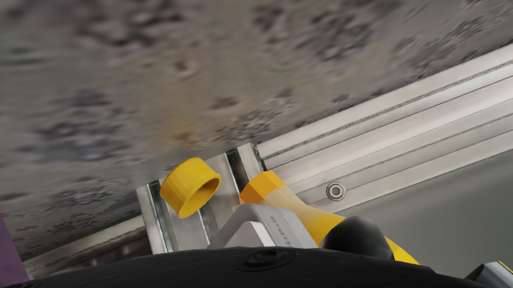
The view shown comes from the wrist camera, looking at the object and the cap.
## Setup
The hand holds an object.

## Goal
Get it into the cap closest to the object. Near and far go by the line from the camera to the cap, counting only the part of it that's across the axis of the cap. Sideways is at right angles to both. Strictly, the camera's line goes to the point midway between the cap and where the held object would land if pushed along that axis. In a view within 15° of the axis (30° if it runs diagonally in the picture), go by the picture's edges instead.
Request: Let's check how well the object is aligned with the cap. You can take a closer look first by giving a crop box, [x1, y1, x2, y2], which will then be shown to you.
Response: [170, 80, 320, 230]
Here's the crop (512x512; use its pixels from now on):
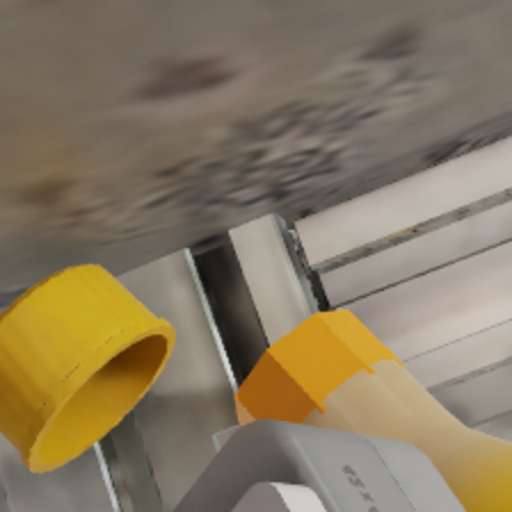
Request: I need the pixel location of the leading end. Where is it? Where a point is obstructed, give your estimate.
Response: (292, 364)
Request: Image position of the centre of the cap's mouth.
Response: (105, 399)
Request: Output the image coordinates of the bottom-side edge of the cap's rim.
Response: (42, 464)
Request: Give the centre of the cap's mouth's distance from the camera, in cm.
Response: 19.2 cm
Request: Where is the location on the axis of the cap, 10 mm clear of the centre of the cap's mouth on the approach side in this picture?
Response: (146, 440)
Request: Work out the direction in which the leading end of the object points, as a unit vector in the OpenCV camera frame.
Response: [-0.64, -0.64, 0.43]
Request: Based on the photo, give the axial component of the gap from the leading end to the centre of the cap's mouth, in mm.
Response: 17 mm
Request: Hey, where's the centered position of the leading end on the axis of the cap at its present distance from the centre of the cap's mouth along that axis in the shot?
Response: (175, 469)
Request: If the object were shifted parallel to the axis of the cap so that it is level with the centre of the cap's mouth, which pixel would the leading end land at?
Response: (224, 301)
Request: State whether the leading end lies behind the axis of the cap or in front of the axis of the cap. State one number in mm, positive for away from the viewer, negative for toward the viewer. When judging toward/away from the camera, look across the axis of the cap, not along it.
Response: 11
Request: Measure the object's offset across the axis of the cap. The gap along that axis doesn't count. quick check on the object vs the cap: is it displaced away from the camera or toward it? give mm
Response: away from the camera, 11 mm
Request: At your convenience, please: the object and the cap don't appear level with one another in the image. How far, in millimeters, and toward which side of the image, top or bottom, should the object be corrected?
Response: Toward the bottom, 26 mm
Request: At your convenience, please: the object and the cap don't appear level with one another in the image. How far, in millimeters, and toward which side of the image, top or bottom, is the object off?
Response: Toward the top, 26 mm
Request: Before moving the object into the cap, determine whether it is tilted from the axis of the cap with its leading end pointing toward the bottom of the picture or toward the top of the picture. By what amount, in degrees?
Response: up, 5.1 degrees
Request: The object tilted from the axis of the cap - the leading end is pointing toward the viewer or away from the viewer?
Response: away
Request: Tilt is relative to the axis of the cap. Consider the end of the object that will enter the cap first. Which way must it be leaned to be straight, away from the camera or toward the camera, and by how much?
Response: Toward the camera, 8.9°
